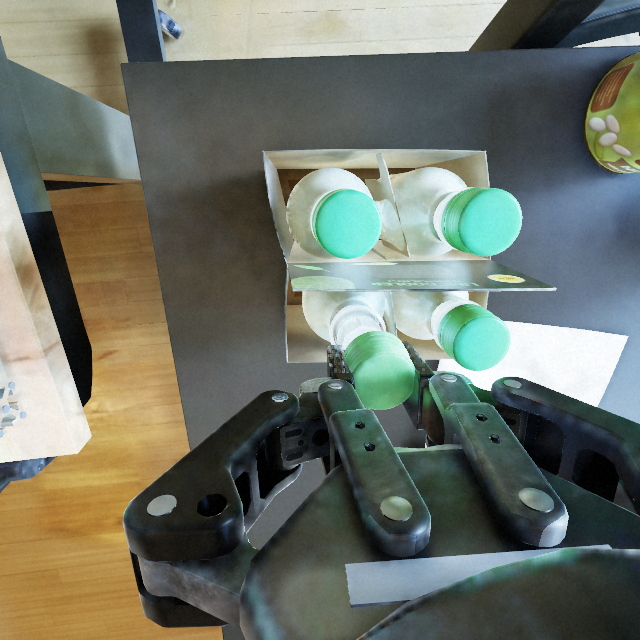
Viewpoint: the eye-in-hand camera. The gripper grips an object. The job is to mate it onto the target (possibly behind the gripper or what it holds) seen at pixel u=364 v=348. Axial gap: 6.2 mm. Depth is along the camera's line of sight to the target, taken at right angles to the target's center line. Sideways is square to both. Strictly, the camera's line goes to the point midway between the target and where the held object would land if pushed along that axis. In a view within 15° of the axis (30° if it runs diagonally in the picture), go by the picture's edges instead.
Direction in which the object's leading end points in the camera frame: [-0.07, -0.41, 0.91]
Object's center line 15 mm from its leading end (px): [382, 379]
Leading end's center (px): [374, 359]
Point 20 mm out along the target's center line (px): [374, 369]
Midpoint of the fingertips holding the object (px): [367, 364]
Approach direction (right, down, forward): [-0.07, -0.31, 0.95]

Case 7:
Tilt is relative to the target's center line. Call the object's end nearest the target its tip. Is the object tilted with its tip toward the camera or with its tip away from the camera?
It's tilted 6° with its tip toward the camera.

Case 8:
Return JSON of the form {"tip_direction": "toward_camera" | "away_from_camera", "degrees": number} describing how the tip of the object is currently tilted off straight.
{"tip_direction": "toward_camera", "degrees": 6}

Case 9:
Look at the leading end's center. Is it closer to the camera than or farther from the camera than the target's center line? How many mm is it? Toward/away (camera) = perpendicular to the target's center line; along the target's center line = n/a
Farther, 3.2 mm
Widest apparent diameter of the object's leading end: 64 px
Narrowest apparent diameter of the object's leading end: 54 px

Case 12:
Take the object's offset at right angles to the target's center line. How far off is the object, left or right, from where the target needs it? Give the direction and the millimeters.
1.6 mm right

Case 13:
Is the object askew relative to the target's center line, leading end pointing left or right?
Right
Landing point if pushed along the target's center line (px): [371, 353]
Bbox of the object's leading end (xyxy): [342, 330, 405, 386]
